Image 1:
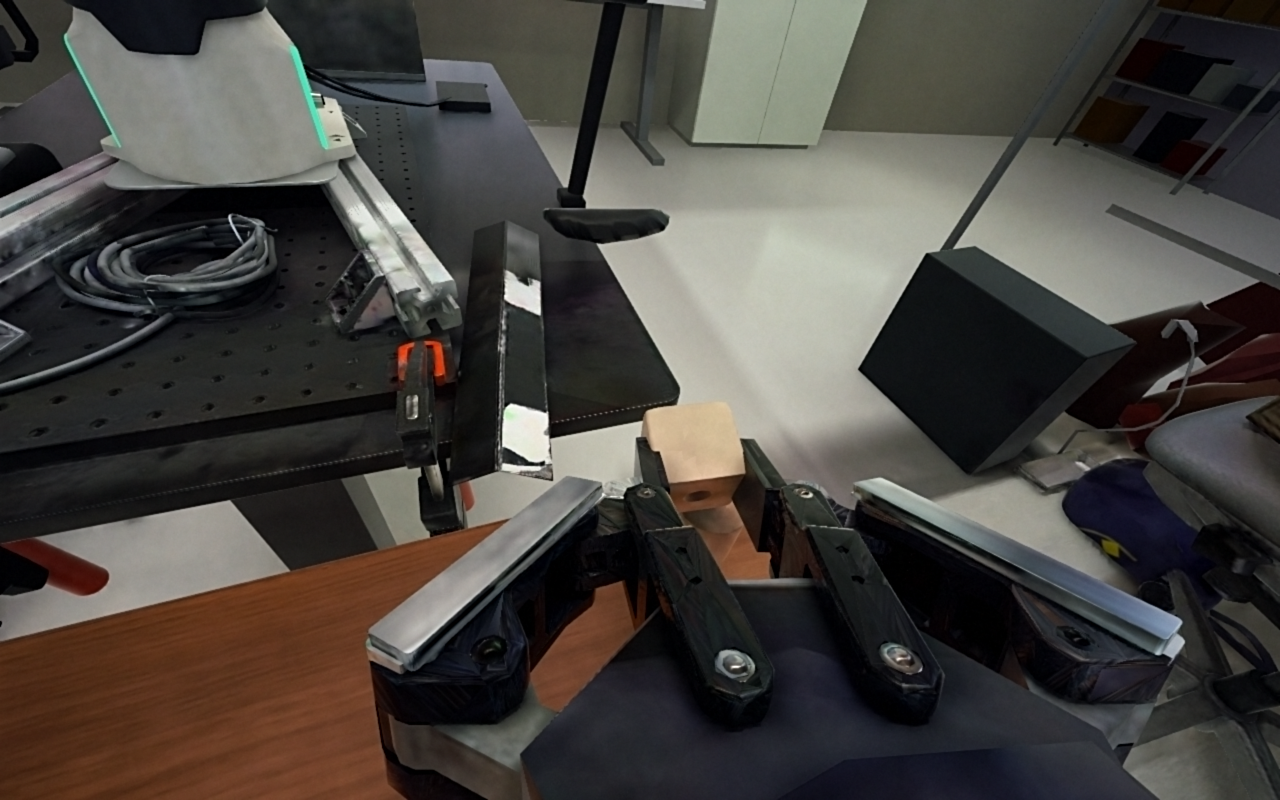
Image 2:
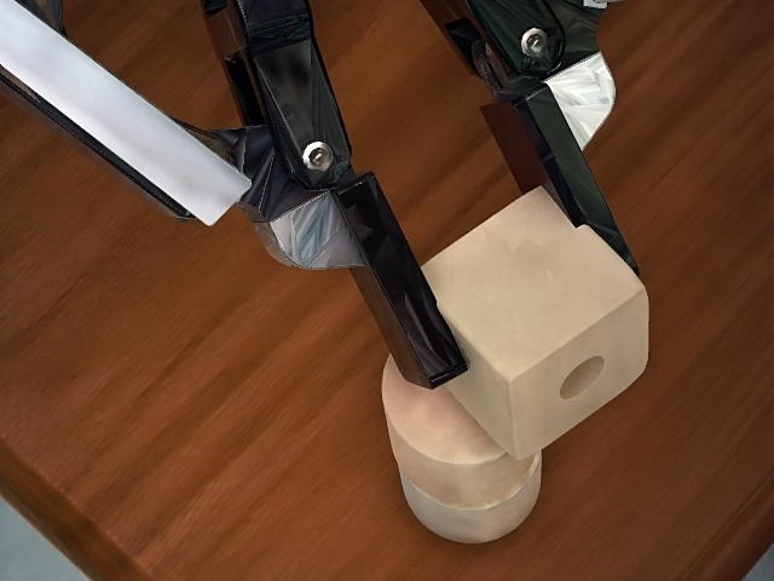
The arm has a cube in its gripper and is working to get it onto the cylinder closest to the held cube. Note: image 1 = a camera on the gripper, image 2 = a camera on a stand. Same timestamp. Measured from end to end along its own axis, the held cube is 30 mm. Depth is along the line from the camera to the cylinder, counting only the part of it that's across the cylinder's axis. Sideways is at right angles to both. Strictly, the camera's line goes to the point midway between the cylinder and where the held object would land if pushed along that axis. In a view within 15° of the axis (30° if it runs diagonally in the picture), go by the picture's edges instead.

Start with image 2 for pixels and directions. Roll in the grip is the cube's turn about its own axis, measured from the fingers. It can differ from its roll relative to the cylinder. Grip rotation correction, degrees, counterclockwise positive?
-7°

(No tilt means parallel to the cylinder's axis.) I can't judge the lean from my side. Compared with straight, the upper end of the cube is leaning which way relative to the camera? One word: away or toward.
away

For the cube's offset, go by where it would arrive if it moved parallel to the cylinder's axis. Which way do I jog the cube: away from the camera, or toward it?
toward

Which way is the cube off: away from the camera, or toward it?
away

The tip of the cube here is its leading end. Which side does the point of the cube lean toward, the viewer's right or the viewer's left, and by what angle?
The viewer's right, 4°

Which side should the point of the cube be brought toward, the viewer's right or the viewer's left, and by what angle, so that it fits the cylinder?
The viewer's left, 4°

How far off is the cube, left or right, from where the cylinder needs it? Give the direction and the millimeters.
13.2 mm right

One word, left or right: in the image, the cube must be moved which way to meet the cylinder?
left

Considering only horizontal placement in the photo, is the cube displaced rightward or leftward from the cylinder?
It's displaced rightward.
